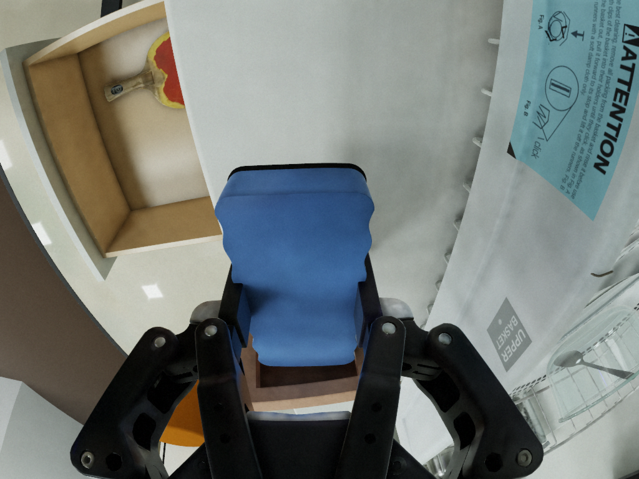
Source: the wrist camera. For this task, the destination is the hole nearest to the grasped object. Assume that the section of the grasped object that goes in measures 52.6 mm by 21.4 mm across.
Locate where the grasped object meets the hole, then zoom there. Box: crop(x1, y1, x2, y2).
crop(190, 169, 500, 479)
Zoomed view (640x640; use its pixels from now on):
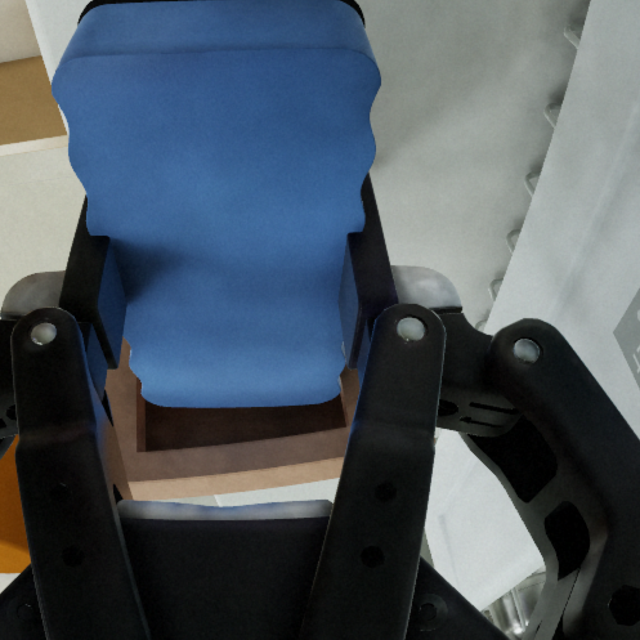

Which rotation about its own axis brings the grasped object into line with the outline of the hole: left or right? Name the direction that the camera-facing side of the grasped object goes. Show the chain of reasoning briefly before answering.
Across its leading end, its midline runs from [160, 375] to [326, 371]
Matched to the hole, that would run from [160, 381] to [325, 365]
So it's rolled about 5° left
Answer: right

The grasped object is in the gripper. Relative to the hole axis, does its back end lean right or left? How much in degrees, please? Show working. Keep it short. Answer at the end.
Leading end at [243, 374]
50 mm back along its center line: [233, 254]
If it were straight, that would be at [215, 256]
The difference has a component of 17.9 px right
At about 4.61 px/mm, that's 17.9 / 4.61 = 3.9 mm
Its back end leans asin(3.9 / 50) = 4° that way, so its leading end points left
Answer: 4° right

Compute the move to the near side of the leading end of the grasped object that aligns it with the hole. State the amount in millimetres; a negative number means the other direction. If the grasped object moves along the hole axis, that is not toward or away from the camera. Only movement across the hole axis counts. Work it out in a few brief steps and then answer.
Leading end at [243, 374], hole at [238, 400]
Gap along the axis ≈ 2.2 mm
Pushed straight in, it lands at [243, 378]
Its miss has a component of 19.7 px to the far side
Scale that way ≈ 3.07 px/mm
Offset = 19.7 / 3.07 = 6.4 mm
Answer: +6.4
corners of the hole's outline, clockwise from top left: [136, 372], [334, 345], [351, 426], [135, 453]
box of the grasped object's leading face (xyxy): [157, 340, 329, 408]
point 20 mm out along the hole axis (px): [228, 362]
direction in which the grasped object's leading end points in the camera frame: [0.01, 0.79, 0.61]
